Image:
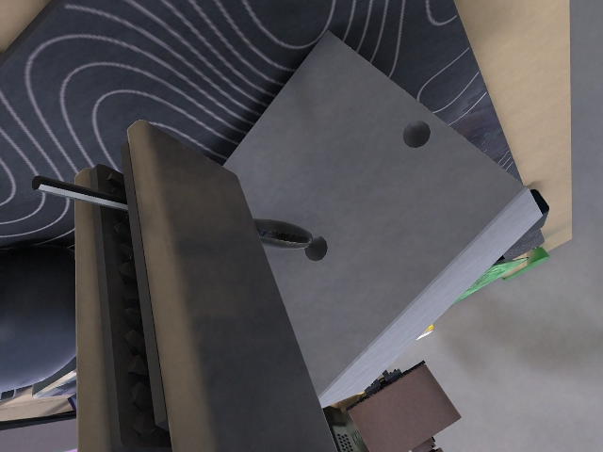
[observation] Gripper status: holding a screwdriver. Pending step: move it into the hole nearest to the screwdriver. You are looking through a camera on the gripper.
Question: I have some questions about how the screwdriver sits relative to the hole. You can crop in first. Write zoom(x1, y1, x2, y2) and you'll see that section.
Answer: zoom(240, 170, 380, 310)
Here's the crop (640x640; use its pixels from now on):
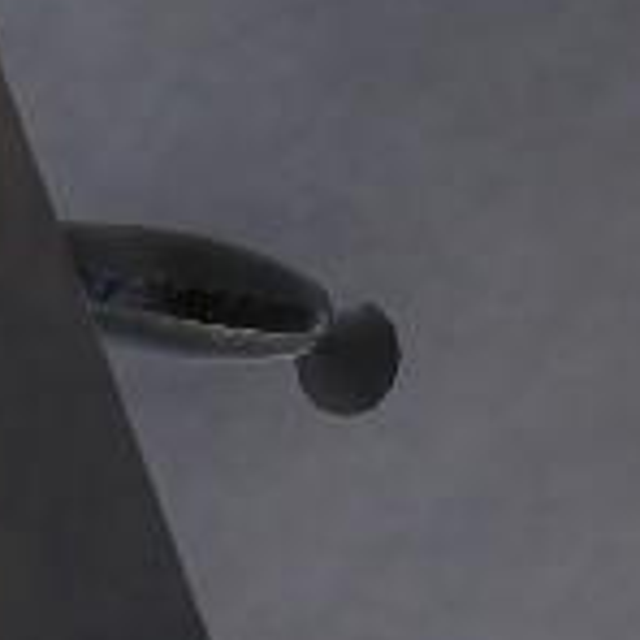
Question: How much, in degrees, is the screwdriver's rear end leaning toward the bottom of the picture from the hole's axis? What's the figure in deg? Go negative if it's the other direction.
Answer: 0.7
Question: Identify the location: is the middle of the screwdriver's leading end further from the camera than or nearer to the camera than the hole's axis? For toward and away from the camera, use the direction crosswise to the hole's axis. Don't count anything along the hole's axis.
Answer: nearer
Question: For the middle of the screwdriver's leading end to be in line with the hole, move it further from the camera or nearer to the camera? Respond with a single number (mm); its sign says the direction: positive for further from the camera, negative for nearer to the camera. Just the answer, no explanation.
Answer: 3.0
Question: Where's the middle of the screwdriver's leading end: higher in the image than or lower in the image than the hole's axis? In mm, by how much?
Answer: higher, 1.9 mm
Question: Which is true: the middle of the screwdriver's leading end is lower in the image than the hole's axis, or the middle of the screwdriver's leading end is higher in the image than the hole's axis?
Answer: higher
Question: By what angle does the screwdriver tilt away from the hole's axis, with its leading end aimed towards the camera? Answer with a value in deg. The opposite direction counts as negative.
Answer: -0.5
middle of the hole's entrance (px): [347, 357]
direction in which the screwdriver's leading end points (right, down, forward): [0.49, 0.11, 0.86]
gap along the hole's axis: 12.7 mm
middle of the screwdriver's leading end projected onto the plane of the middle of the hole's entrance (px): [392, 336]
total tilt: 0.9°
